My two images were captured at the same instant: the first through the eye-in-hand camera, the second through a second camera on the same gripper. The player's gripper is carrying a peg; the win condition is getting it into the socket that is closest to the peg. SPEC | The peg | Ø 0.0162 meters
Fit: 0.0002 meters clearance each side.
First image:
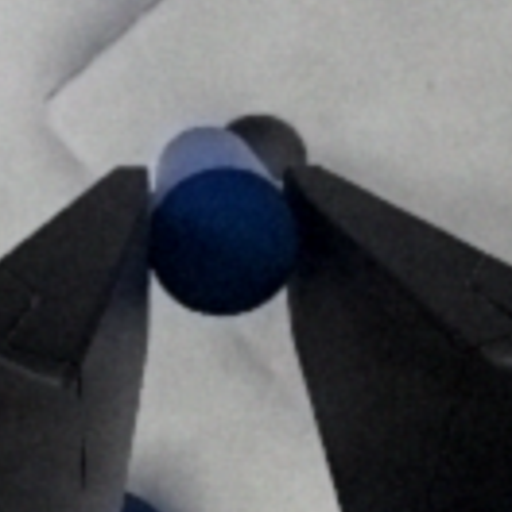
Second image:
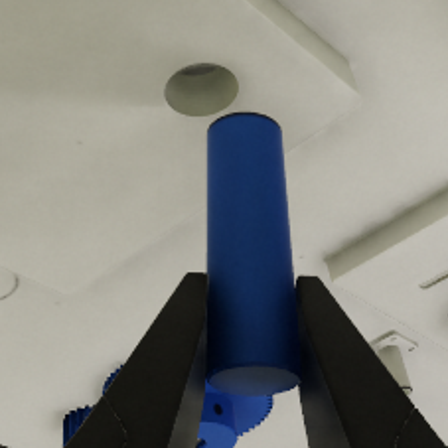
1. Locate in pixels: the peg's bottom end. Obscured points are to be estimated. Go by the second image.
[244, 132]

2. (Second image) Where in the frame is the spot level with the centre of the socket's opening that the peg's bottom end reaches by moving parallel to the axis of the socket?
[236, 91]

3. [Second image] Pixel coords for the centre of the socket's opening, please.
[201, 91]

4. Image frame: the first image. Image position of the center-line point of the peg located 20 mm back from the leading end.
[212, 197]

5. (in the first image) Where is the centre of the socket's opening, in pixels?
[258, 162]

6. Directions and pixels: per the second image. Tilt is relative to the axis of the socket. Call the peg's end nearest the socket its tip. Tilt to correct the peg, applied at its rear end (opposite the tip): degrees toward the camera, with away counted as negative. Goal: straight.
7°

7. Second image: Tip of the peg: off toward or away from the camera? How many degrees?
Toward, 7°

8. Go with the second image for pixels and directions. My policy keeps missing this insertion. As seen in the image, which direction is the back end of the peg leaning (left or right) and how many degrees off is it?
Left, 7 degrees

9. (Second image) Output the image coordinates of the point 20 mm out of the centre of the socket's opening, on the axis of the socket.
[211, 160]

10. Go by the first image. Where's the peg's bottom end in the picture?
[206, 176]

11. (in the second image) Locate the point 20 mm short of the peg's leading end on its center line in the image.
[247, 219]

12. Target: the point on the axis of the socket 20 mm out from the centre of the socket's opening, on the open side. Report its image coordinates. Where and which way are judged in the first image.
[255, 197]

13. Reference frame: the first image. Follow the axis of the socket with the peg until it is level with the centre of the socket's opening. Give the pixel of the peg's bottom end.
[212, 156]

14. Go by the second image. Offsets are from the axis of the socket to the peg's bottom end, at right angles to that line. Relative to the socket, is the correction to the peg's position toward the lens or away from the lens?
Toward the lens

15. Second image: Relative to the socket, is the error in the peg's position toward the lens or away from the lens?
Away from the lens

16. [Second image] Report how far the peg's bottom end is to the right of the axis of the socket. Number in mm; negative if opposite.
8

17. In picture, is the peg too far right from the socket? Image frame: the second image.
Yes
